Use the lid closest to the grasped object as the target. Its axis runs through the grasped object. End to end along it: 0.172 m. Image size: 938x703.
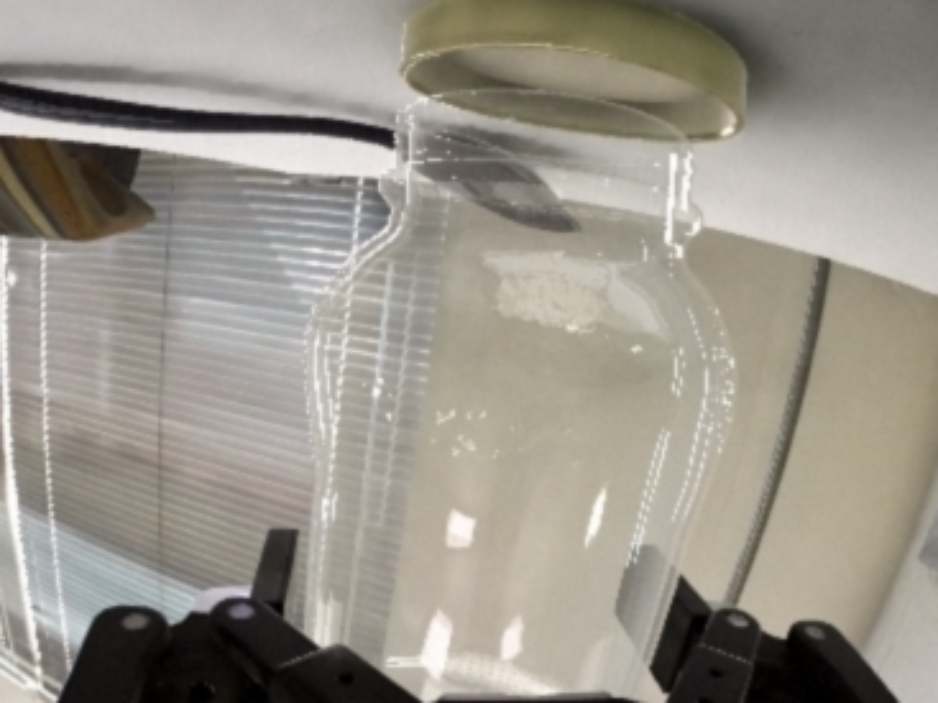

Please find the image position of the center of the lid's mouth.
(572, 100)

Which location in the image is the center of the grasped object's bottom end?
(545, 130)

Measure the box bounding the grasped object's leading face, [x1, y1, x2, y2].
[397, 85, 693, 162]

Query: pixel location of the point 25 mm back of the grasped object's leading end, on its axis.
(536, 252)

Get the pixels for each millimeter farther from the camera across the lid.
1.2

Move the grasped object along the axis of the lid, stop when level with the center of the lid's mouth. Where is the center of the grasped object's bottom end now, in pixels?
(548, 102)

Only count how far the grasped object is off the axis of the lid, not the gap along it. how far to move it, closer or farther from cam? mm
closer, 5 mm

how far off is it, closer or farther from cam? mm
farther, 5 mm

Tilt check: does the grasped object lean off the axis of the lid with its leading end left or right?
left

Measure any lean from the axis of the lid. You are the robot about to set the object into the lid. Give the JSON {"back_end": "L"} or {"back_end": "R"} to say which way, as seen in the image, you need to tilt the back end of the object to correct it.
{"back_end": "L"}

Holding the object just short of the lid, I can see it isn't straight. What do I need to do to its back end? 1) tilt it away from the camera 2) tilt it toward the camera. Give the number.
1

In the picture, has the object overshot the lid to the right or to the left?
It has overshot to the left.

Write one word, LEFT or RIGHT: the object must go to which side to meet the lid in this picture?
RIGHT

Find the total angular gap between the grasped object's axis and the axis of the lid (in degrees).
4
